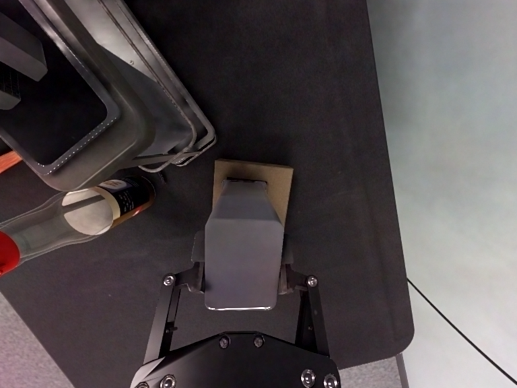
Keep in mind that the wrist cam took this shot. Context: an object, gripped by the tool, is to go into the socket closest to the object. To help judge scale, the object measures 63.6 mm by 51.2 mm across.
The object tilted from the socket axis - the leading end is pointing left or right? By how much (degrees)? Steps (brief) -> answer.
Leading end at (243, 207)
50 mm back along its center line: (243, 223)
If it were straight, that would be at (239, 224)
The difference has a component of 3.1 px right
At about 1.09 px/mm, that's 3.1 / 1.09 = 2.8 mm
Its rear end leans asin(2.8 / 50) = 3° that way, so its leading end points left
Answer: Left, 3°
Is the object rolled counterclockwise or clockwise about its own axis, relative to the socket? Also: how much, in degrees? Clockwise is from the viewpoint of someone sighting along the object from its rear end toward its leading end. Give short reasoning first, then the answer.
Across its leading end, its midline runs from (221, 206) to (264, 208)
Matched to the socket, that would run from (221, 205) to (264, 209)
So it's rolled about 2° counterclockwise
Answer: Counterclockwise, 2°
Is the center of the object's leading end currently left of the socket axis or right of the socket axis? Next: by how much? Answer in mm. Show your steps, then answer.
Leading end at (243, 207), socket at (243, 206)
Gap along the axis ≈ 4.1 mm
Pushed straight in, it lands at (243, 206)
Its miss has a component of 0.5 px left
Scale that way ≈ 0.84 px/mm
Offset = 0.5 / 0.84 = 0.6 mm
Answer: Left, 0.6 mm
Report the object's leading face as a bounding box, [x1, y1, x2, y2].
[220, 179, 266, 233]
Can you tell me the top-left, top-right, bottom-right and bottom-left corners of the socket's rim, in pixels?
(223, 176), (269, 181), (262, 233), (219, 229)
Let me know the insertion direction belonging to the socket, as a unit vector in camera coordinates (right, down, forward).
[-0.01, -0.25, 0.97]
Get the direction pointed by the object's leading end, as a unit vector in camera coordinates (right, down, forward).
[-0.08, -0.22, 0.97]
